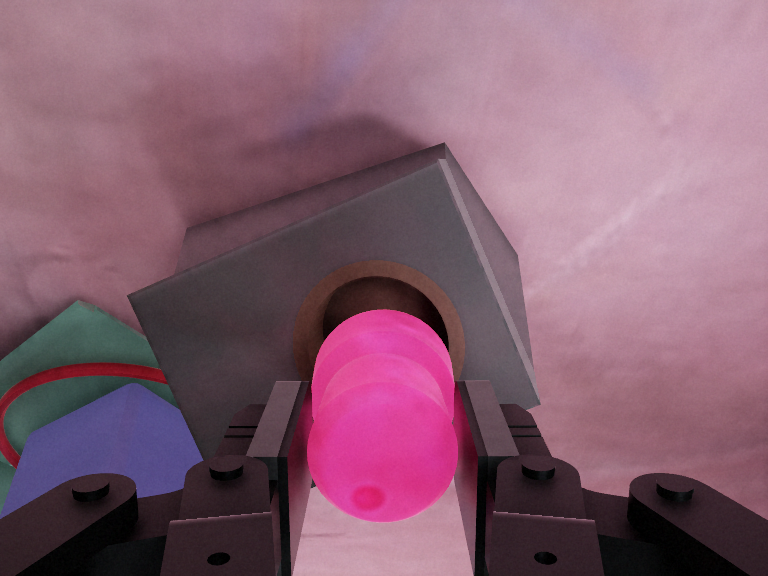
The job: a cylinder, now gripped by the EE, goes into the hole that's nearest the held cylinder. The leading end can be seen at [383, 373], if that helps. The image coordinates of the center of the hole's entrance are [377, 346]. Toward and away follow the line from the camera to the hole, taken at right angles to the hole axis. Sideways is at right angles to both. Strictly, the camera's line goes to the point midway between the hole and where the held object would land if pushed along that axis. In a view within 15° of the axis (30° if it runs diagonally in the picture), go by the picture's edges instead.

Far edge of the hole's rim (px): [344, 405]
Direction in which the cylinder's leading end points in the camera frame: [0.00, -0.24, 0.97]
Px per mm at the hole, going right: 4.0
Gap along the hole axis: 8.2 mm
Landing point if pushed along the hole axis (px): [387, 364]
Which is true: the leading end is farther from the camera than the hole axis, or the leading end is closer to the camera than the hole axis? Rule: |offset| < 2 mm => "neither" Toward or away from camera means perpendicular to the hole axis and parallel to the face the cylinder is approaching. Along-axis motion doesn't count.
Farther
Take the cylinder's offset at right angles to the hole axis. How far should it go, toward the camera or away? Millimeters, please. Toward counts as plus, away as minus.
+2.7 mm
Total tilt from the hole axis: 9 deg
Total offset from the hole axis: 5.2 mm
